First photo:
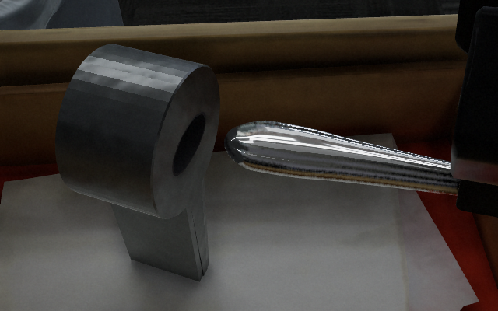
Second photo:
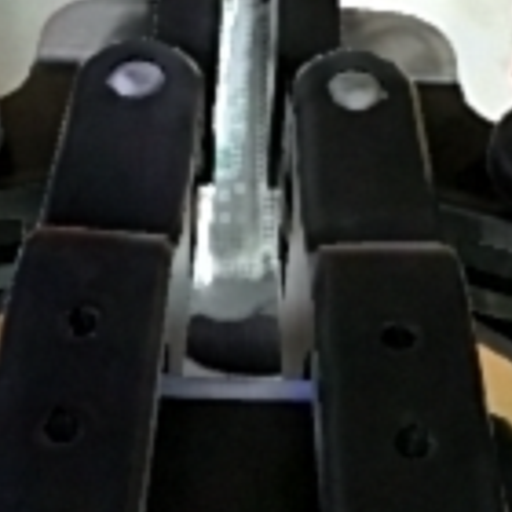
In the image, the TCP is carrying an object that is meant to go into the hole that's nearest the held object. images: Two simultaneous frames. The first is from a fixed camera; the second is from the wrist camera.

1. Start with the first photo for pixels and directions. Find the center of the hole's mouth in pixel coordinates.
(189, 143)
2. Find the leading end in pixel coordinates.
(225, 138)
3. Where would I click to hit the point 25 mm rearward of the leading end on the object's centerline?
(294, 151)
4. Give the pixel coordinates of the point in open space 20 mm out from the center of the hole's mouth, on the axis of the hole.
(242, 157)
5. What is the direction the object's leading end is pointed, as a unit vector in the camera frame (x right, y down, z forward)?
[-0.93, -0.19, 0.32]
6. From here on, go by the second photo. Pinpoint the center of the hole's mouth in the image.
(243, 343)
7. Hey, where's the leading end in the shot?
(224, 312)
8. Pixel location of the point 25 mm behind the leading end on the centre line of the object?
(230, 227)
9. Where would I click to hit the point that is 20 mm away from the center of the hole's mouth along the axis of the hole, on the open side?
(249, 274)
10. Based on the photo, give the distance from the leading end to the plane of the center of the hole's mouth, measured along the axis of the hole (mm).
12.2
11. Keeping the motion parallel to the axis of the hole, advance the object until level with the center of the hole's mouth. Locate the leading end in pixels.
(221, 352)
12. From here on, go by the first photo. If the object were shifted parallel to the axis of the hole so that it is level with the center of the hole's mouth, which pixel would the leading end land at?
(193, 130)
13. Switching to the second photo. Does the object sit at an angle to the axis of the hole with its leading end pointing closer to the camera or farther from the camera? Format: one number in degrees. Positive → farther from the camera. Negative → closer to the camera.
5
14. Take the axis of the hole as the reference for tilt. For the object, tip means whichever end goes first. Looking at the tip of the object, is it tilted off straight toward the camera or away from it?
Away
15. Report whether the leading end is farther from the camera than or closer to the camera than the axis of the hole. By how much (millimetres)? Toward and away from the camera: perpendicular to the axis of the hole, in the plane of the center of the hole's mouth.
2.7 mm closer
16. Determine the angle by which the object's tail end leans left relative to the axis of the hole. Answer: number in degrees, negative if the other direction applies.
0
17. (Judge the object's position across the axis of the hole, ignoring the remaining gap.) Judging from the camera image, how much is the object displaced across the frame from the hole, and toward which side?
3.9 mm toward the left
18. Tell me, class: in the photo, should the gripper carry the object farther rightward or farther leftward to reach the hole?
It should carry it farther rightward.
